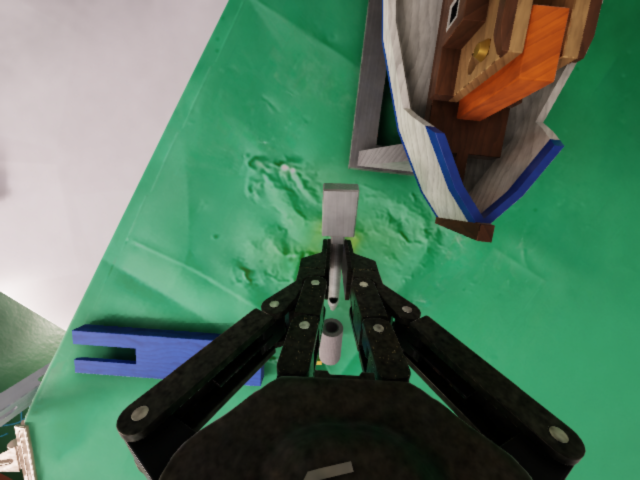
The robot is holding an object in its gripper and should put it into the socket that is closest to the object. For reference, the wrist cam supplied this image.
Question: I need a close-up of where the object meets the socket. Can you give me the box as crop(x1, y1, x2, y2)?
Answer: crop(280, 250, 380, 350)
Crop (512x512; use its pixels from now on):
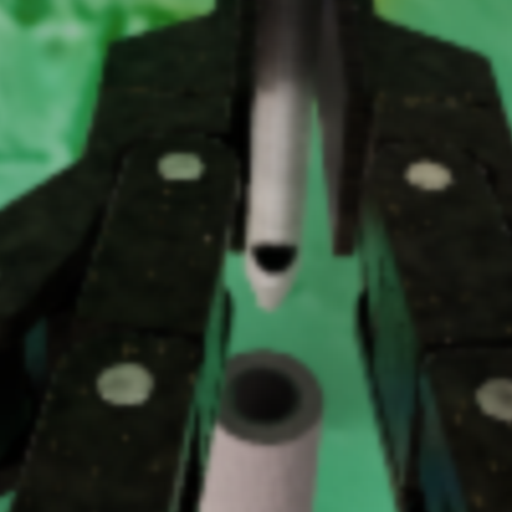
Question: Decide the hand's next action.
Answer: Tilt the object's back end 4° away from the camera, pivoting on its leading end. Move the object 0.41 cm toward the camera. Then guide it straight in.
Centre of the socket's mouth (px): [263, 395]
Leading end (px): [269, 302]
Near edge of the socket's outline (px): [262, 421]
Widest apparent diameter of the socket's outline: 64 px
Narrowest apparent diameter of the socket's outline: 51 px
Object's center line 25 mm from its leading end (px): [278, 180]
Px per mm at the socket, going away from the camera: 5.5
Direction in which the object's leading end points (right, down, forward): [-0.02, 0.81, 0.59]
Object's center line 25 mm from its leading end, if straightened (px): [278, 172]
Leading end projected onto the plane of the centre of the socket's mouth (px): [265, 373]
